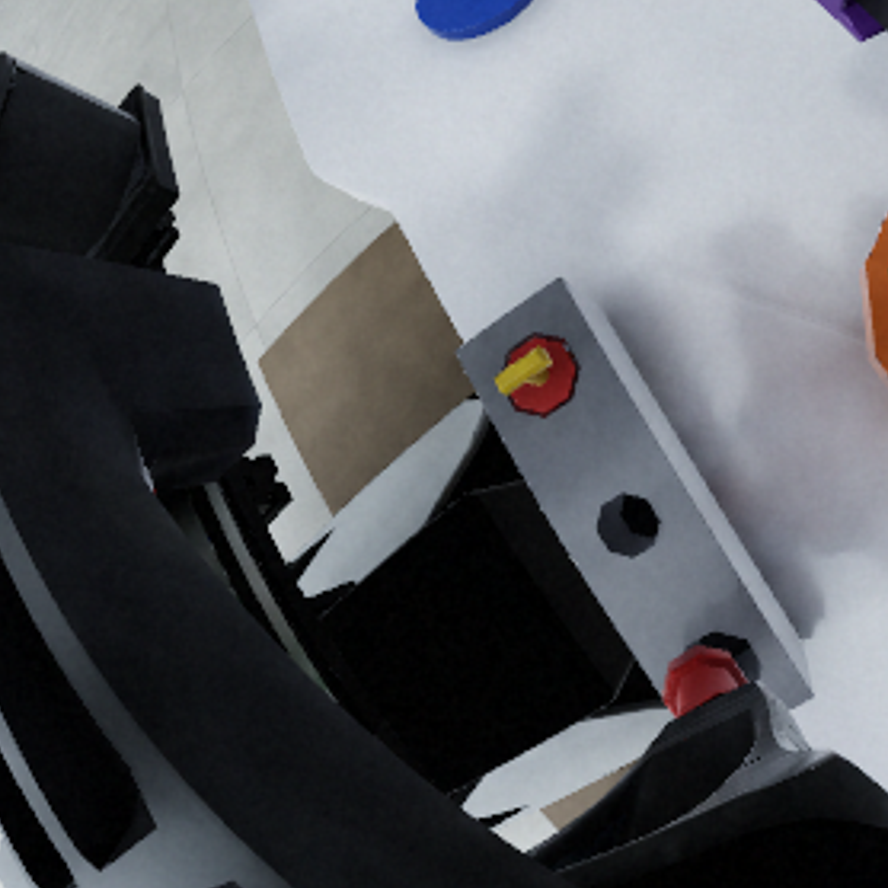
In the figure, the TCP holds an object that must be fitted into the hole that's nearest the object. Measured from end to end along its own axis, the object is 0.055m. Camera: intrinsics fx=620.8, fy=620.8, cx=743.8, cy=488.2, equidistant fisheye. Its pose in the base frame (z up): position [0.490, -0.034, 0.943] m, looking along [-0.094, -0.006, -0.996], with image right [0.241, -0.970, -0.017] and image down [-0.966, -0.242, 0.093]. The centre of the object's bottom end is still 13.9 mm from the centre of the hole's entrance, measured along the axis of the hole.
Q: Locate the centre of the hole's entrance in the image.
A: (720, 671)

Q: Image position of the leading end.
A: (703, 683)

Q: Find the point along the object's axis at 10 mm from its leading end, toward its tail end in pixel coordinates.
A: (708, 695)

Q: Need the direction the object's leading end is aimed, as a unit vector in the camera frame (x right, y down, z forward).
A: [-0.18, 0.03, 0.98]

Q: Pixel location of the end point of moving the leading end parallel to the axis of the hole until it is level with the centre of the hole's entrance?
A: (707, 663)

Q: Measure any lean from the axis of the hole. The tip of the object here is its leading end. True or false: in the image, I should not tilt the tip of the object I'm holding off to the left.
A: True

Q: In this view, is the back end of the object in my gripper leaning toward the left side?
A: No

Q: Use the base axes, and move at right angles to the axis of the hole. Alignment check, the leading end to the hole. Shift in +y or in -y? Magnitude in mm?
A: -y, 3.9 mm

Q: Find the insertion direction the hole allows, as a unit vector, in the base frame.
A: [0.00, 0.00, -1.00]

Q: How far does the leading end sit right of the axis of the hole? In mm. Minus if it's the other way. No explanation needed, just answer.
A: -3.8

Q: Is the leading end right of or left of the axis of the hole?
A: Left

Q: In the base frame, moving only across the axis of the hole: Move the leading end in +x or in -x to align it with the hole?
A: -x

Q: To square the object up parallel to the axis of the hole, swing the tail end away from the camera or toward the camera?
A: Away

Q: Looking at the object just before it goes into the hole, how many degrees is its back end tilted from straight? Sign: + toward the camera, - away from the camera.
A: +9°

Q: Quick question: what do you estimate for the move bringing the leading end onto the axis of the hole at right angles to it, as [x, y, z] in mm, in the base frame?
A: [-1.4, -3.9, 0.0]

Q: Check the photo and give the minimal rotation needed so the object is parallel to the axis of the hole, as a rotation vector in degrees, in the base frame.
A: [-9, -9, 0]
